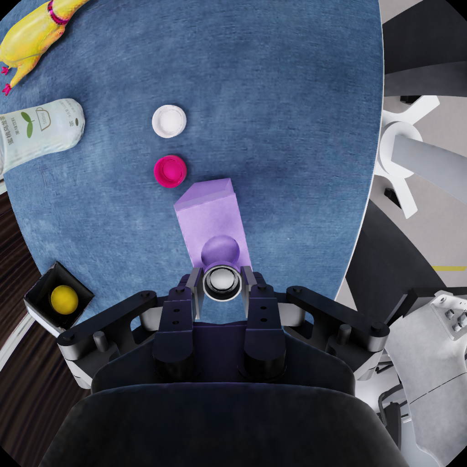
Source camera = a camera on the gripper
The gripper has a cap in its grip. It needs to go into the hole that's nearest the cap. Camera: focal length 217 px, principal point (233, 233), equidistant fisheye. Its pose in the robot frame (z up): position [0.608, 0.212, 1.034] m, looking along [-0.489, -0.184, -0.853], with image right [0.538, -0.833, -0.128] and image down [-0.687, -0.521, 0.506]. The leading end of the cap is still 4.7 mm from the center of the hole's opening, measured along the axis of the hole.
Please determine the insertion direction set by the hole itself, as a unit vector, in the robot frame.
[-0.44, 0.23, -0.87]

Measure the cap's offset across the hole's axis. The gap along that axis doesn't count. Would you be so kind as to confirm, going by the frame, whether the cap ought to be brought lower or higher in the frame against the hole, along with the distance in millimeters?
Higher, 17.9 mm

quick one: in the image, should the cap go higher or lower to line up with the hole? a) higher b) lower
a

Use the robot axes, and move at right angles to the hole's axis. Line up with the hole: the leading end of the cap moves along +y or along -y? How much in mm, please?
9.4 mm +y

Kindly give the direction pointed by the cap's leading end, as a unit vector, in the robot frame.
[-0.38, -0.04, -0.92]

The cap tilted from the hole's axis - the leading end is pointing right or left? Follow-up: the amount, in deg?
16° right

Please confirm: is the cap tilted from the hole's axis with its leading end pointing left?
No

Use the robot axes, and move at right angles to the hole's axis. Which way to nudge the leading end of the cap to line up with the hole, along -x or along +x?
+x

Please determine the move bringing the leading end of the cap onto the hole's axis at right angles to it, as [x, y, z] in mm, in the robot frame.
[14.5, 9.4, -4.9]
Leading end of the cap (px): (222, 278)
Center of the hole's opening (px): (220, 254)
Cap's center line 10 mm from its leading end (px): (222, 283)
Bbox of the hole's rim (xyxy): [201, 234, 239, 272]
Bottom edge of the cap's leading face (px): (222, 295)
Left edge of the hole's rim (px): (201, 256)
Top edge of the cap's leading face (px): (221, 260)
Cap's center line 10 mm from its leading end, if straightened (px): (226, 284)
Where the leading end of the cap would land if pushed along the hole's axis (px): (220, 275)
